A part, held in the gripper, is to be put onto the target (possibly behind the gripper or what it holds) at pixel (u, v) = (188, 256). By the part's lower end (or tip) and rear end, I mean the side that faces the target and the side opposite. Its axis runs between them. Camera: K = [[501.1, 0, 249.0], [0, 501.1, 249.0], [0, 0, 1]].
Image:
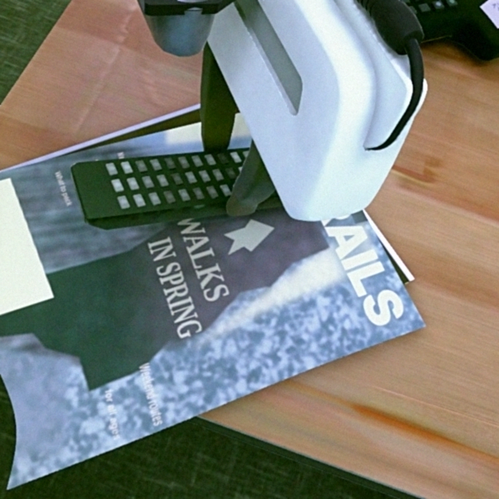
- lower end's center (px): (200, 193)
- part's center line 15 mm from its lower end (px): (205, 179)
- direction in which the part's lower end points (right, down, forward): [-0.28, 0.52, 0.81]
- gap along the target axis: 28 mm
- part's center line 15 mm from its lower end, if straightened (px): (201, 182)
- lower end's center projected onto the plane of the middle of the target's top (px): (199, 211)
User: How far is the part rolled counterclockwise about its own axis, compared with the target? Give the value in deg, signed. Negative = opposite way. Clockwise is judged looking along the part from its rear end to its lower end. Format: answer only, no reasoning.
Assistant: -2
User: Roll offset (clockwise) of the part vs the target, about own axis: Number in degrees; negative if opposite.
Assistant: 2
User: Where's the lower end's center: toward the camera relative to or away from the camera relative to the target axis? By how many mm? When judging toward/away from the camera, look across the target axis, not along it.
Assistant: away, 35 mm
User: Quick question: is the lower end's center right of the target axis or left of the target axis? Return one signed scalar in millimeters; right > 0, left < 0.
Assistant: 7
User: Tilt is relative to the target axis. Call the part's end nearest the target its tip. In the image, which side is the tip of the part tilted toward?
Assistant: Left
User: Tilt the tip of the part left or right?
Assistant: Right
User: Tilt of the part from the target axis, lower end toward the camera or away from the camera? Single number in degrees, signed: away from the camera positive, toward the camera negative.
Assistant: -10
